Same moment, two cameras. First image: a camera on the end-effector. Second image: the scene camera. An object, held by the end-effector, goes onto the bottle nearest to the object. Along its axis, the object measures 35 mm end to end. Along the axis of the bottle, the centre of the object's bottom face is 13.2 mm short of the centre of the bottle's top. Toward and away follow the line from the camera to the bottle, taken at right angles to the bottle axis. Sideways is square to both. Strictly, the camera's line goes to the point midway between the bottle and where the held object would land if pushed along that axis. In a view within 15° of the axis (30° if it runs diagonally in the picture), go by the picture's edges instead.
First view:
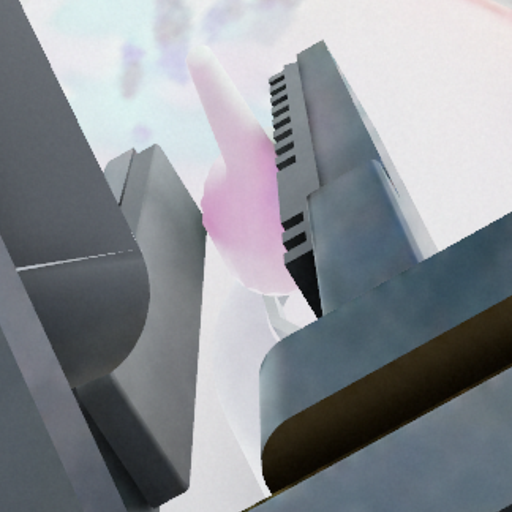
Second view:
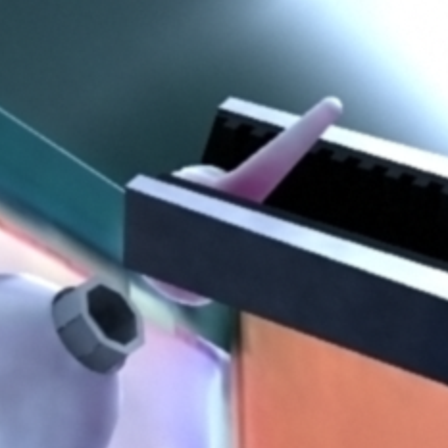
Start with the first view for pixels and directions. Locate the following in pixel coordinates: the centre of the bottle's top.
(310, 291)

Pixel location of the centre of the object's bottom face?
(288, 233)

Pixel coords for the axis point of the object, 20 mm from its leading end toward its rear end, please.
(237, 139)

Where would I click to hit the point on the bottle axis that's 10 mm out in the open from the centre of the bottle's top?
(293, 259)

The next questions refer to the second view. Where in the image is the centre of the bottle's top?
(112, 314)

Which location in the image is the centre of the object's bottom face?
(171, 257)

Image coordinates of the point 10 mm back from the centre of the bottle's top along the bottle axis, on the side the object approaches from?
(161, 280)

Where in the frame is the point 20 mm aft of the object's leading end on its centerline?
(261, 172)

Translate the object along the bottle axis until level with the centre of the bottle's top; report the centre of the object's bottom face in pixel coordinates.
(106, 303)

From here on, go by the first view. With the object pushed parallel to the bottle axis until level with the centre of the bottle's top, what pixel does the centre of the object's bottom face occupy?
(310, 277)

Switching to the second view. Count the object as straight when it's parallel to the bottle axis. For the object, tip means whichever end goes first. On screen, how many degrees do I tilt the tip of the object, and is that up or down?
7°, up

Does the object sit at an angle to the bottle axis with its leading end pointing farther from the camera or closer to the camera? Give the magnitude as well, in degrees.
2 deg farther

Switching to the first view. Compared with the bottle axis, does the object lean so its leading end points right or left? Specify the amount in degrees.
1 deg right

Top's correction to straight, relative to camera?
7° toward the camera.

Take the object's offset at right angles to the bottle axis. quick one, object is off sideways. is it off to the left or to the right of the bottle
to the right
